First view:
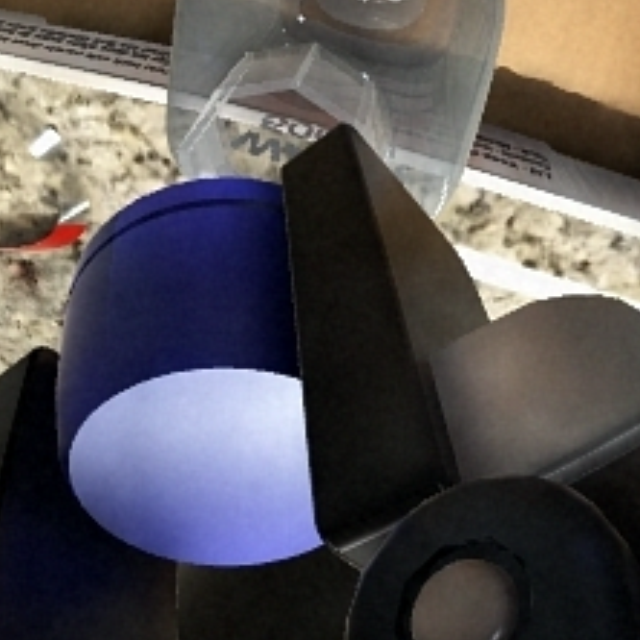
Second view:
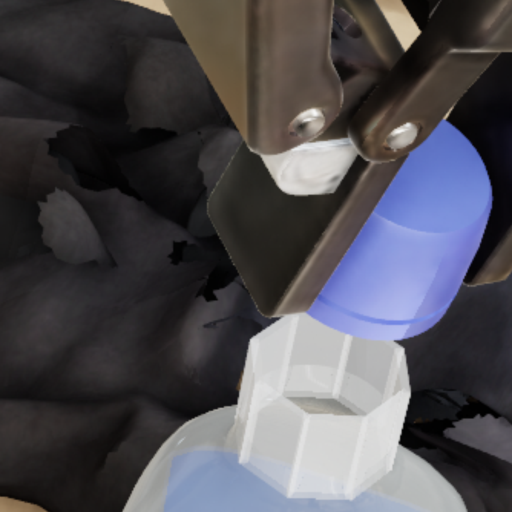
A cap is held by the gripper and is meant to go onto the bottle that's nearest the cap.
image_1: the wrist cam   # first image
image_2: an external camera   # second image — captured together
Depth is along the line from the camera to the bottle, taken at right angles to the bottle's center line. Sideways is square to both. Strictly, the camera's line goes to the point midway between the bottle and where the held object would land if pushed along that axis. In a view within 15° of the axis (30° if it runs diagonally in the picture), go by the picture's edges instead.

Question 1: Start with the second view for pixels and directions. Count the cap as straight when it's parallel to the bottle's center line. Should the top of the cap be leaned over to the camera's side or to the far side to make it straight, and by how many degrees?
To the far side, 4.5 degrees.
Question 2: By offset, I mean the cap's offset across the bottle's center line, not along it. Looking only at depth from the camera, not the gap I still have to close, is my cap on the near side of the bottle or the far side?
It's on the near side.
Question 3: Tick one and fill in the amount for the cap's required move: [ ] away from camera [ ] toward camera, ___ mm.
Away from camera, 3.7 mm
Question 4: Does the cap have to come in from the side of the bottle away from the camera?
No
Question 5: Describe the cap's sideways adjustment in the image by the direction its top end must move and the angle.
Left, 13.2°
